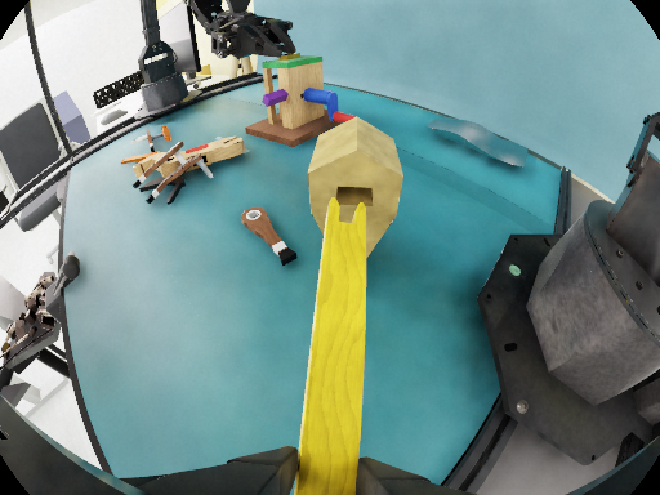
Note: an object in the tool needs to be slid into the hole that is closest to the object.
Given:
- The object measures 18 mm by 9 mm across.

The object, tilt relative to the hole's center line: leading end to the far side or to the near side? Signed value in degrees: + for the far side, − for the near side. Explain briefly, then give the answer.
If it were straight, the object would be seen about 38° from end-on
It's seen about 44° from end-on
Its rear end leans 44 - 38 = 6° to the far side, so its leading end points to the near side
So: -6

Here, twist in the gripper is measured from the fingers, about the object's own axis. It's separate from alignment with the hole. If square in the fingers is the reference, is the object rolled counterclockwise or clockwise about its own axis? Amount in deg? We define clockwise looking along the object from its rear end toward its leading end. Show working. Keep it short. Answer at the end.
Across its leading end, its midline runs from (330, 201) to (362, 207)
Square in the fingers, that would run from (330, 203) to (362, 205)
So it's rolled about 8° clockwise
So: clockwise, 8 deg

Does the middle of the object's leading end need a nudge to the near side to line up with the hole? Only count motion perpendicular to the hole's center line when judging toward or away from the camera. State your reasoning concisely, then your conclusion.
Leading end at (346, 204), hole at (354, 196)
Gap along the axis ≈ 17.3 mm
Pushed straight in, it lands at (347, 185)
Its miss has a component of 11.0 px to the near side
Scale that way ≈ 1.46 px/mm
Offset = 11.0 / 1.46 = 7.5 mm
So: no

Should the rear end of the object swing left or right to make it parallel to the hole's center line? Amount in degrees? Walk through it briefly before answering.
Leading end at (346, 204)
50 mm back along its center line: (340, 295)
If it were straight, that would be at (340, 288)
The difference has a component of 0.1 px right
At about 2.65 px/mm, that's 0.1 / 2.65 = 0.0 mm
Its rear end leans asin(0.0 / 50) = 0° that way
So: 0 deg

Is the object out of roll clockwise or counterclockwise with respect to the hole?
clockwise

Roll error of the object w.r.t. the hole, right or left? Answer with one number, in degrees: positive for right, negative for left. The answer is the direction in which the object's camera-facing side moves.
10

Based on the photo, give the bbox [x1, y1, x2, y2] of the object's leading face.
[329, 196, 364, 212]

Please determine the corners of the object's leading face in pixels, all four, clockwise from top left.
(331, 196), (364, 202), (360, 212), (329, 206)

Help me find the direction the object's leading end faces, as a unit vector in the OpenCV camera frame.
[0.08, -0.80, 0.60]
